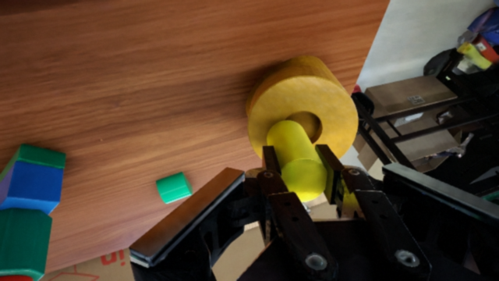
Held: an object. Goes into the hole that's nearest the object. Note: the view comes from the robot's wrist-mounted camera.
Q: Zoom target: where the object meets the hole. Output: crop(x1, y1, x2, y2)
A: crop(220, 80, 350, 210)
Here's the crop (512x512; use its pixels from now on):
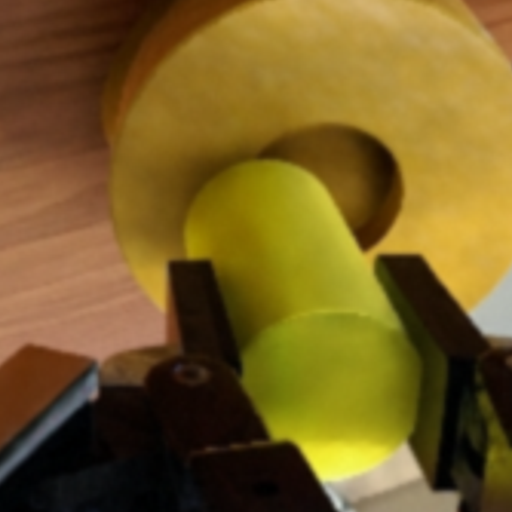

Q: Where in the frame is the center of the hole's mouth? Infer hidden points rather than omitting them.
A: (321, 197)

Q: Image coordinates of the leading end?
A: (260, 229)

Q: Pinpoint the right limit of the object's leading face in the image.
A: (335, 213)

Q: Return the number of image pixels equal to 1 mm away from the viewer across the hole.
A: 4.6

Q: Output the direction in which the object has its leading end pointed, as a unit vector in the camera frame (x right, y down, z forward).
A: [-0.02, -0.43, 0.90]

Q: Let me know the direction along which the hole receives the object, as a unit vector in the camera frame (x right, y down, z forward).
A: [0.07, -0.49, 0.87]

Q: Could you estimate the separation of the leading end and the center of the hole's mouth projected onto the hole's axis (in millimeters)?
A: 1.6

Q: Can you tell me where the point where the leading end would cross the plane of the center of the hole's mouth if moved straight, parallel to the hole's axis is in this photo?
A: (259, 225)

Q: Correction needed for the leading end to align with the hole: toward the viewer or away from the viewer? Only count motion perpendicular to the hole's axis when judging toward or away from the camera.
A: Toward

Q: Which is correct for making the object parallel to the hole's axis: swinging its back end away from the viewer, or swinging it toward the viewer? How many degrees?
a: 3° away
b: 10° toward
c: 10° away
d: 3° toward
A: a

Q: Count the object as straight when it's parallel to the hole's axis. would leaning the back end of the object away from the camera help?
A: yes

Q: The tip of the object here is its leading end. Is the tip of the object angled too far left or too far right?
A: Too far left

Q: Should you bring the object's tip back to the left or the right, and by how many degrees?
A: The right, 6°
